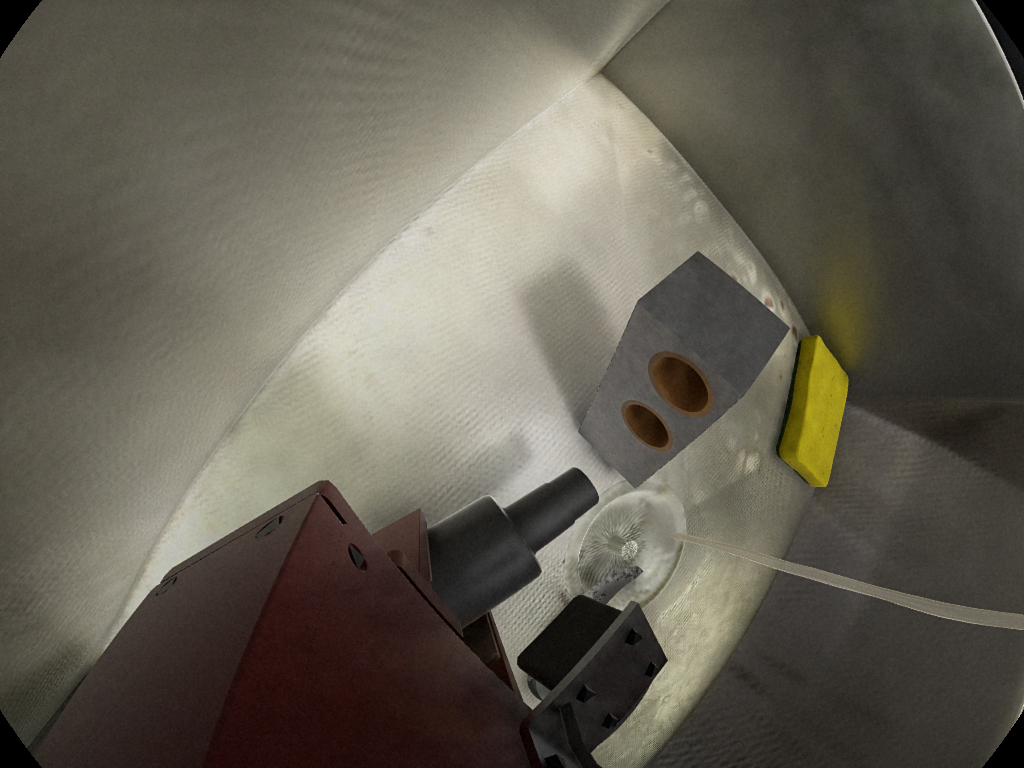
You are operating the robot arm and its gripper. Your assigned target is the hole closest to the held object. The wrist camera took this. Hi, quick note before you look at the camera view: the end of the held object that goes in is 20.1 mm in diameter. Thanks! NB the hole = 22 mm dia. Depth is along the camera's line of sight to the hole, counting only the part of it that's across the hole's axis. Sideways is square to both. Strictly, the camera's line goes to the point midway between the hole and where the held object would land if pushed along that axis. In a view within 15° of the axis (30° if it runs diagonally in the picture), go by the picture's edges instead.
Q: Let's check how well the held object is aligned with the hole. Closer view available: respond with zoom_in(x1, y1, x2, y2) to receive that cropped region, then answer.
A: zoom_in(400, 280, 770, 650)
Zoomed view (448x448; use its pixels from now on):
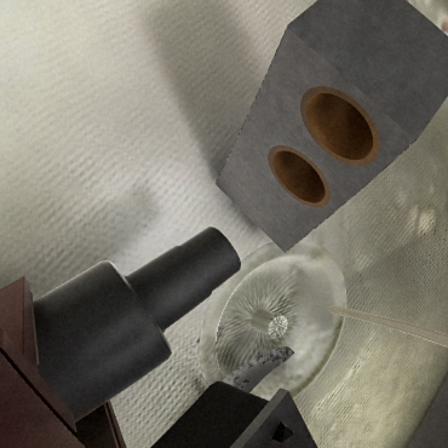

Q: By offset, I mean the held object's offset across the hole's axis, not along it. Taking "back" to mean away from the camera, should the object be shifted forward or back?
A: forward

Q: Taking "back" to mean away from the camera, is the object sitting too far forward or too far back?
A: too far back

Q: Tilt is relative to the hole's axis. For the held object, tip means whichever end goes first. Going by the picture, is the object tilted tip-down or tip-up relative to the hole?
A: tip-down

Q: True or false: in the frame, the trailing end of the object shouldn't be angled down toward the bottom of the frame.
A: False

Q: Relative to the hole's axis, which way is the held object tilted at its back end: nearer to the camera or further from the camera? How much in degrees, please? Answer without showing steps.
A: further, 4.0°

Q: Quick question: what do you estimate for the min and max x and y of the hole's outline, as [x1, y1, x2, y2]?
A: [272, 150, 325, 202]

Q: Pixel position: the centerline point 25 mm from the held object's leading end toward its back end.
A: [161, 292]

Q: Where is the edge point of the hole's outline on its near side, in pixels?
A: [310, 164]

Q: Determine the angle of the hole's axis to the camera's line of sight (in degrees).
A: 60.5°

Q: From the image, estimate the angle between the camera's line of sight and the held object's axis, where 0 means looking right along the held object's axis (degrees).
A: 75.9°

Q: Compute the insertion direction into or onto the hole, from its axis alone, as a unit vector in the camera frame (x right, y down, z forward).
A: [0.74, -0.58, 0.34]

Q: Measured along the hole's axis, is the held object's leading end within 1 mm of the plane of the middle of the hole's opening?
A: no

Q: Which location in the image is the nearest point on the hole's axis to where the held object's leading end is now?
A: [233, 242]

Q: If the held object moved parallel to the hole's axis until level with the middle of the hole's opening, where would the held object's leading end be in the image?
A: [288, 184]
